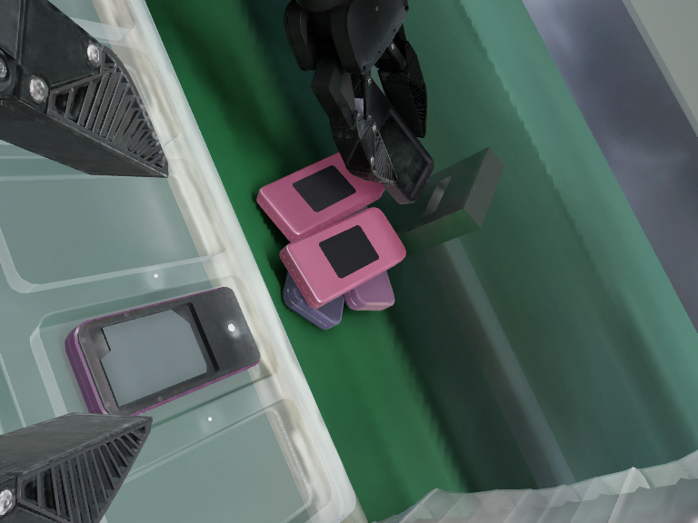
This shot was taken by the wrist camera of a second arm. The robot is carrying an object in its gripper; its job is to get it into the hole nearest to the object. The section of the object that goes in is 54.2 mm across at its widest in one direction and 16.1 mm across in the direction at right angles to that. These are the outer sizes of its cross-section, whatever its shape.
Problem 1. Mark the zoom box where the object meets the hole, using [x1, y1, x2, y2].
[320, 110, 490, 280]
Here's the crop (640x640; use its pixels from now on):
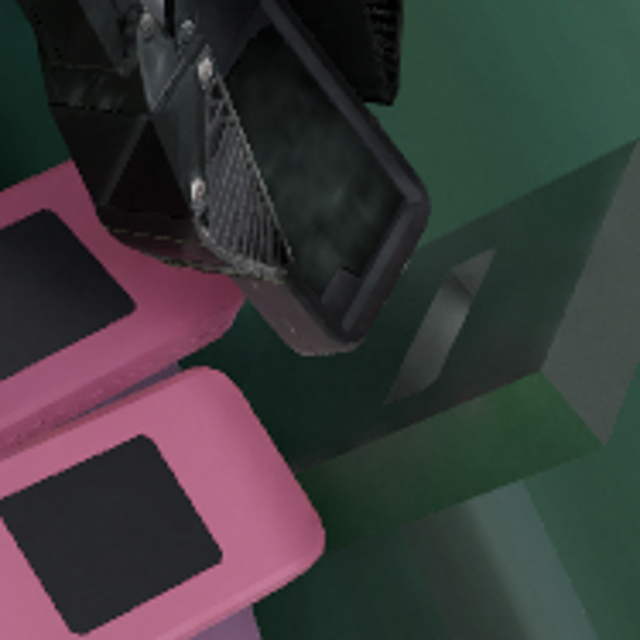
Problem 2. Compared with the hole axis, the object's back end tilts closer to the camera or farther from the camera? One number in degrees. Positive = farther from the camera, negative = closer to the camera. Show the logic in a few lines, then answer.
If it were straight, the object would be seen about 71° from end-on
It's seen about 60° from end-on
Its back end leans 71 - 60 = 11° closer to the camera, so its leading end points farther from the camera
Answer: -11
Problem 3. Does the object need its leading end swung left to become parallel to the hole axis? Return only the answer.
No
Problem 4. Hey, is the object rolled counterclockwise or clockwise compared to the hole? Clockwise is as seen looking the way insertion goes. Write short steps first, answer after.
Across its leading end, its midline runs from (339, 357) to (414, 221)
Matched to the hole, that would run from (354, 353) to (399, 225)
So it's rolled about 12° clockwise
Answer: Clockwise
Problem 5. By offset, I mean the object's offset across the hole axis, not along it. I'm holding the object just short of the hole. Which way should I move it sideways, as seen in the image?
Right.
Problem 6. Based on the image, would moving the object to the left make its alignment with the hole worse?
Yes
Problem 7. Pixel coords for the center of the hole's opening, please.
(441, 324)
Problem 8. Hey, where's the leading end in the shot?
(377, 288)
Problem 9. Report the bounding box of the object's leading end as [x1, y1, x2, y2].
[322, 220, 430, 358]
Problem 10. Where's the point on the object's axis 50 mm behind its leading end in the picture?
(259, 141)
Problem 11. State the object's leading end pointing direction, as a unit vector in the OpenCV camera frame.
[0.60, 0.61, 0.51]
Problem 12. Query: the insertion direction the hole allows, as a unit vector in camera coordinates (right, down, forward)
[0.66, 0.67, 0.34]
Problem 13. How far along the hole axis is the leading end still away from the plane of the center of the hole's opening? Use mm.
19.5 mm
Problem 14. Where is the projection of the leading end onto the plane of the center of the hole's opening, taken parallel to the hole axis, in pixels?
(426, 345)
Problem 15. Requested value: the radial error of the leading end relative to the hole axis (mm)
7.3 mm
